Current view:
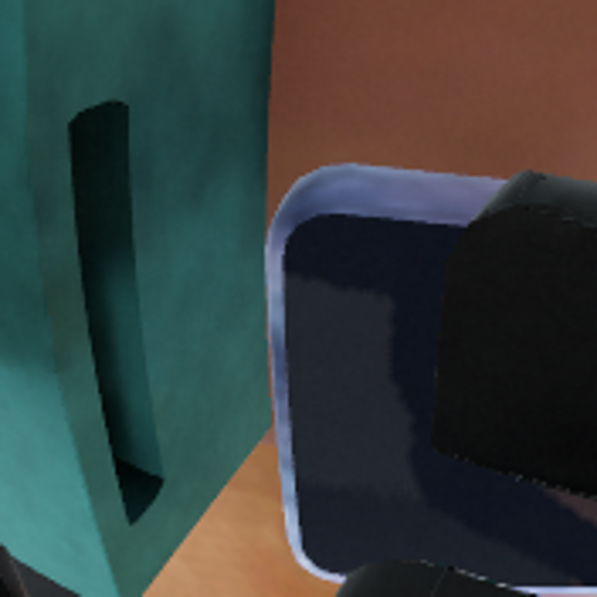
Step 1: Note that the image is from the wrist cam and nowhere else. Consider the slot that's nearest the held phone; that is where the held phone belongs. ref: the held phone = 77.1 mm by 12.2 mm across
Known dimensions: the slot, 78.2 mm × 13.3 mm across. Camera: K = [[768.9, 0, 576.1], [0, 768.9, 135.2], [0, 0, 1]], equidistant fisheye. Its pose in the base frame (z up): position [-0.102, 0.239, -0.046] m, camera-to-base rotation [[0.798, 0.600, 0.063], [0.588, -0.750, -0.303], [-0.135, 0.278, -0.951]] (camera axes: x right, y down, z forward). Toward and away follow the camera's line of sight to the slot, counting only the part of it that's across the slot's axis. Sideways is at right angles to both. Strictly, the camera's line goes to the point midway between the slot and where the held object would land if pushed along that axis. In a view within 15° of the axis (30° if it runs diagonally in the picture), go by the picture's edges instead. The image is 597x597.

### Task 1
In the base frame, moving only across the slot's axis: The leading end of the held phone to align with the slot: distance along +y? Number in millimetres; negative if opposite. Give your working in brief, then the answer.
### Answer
Move toward the bottom of the picture ≈ -0.2 mm, along [0.33, -0.66, 0.68]
Move to the far side ≈ -3.0 mm, along [0.30, -0.61, -0.74]
y: -0.2 × -0.66 + -3.0 × -0.61 = 2.0 mm
Final answer: 2.0
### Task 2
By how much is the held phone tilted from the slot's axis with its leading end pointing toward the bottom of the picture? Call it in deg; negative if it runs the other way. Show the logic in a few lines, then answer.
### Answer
Leading end at (279, 400)
10 mm back along its center line: (343, 408)
If it were straight, that would be at (339, 420)
The difference has a component of 12.7 px toward the top of the picture
At about 6.56 px/mm, that's 12.7 / 6.56 = 1.9 mm
Its rear end leans asin(1.9 / 10) = 11° that way, so its leading end points toward the bottom of the picture
Final answer: 11
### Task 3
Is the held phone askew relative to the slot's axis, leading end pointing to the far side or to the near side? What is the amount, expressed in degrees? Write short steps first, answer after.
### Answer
If it were straight, the held phone would be seen about 69° from end-on
It's seen about 80° from end-on
Its rear end leans 80 - 69 = 11° to the far side, so its leading end points to the near side
Final answer: Near side, 11°
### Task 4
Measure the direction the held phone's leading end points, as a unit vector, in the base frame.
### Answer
[-0.85, -0.45, 0.27]
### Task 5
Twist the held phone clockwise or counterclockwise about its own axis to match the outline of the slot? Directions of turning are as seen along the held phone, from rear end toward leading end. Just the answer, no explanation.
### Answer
Clockwise
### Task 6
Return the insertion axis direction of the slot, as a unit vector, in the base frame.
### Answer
[-0.89, -0.45, 0.00]
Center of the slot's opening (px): (117, 339)
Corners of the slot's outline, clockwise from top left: (68, 116), (128, 92), (166, 486), (129, 529)
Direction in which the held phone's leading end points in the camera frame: [-0.98, -0.10, -0.17]
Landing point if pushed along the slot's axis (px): (126, 344)
